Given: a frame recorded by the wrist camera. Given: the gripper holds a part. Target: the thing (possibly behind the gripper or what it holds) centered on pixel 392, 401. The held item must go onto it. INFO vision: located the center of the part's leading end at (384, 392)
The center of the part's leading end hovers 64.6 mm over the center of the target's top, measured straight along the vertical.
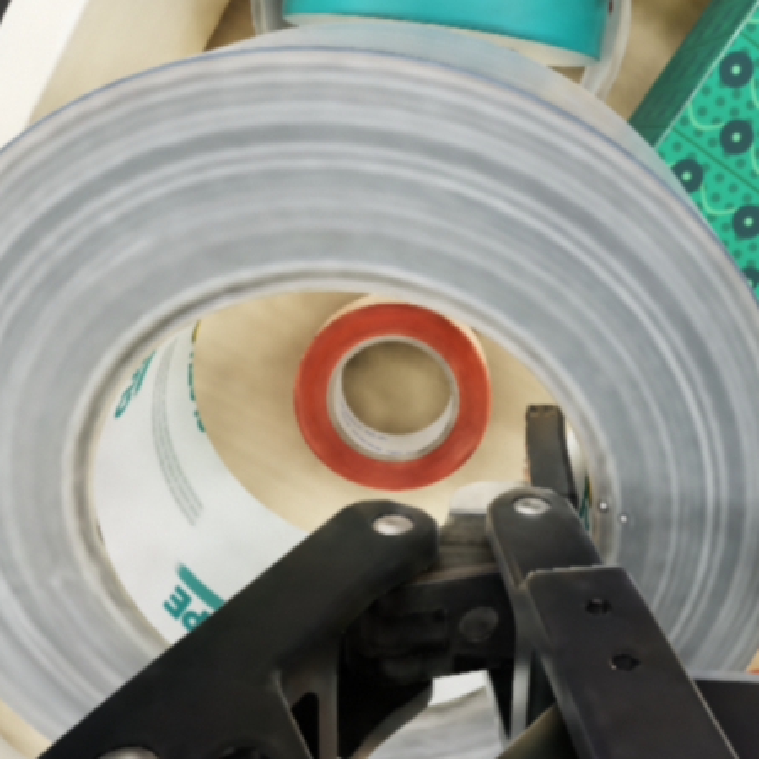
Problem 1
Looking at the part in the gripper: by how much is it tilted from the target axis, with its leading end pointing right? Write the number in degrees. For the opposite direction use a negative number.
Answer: 3

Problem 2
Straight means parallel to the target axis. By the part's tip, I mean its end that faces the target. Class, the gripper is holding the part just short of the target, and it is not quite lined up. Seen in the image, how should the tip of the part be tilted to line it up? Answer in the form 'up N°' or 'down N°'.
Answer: down 9°

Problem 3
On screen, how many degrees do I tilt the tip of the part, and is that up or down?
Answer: 9°, down

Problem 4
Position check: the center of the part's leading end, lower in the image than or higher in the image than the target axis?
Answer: Higher

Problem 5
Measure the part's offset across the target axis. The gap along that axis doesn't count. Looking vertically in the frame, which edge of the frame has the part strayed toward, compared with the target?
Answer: The top edge

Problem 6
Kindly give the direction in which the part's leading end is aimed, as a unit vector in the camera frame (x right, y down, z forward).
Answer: [0.02, -0.41, 0.91]

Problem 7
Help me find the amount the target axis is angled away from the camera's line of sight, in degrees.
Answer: 17

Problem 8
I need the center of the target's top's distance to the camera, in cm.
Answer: 25.8 cm

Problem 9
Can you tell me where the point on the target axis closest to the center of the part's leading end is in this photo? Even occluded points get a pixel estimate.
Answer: (367, 491)

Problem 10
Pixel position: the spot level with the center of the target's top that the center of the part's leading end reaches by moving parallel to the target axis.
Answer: (406, 324)

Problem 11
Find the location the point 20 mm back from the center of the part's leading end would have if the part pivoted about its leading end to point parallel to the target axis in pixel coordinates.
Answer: (374, 422)

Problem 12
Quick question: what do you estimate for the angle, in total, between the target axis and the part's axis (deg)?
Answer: 10

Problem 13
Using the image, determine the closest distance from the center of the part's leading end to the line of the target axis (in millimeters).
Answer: 21.5
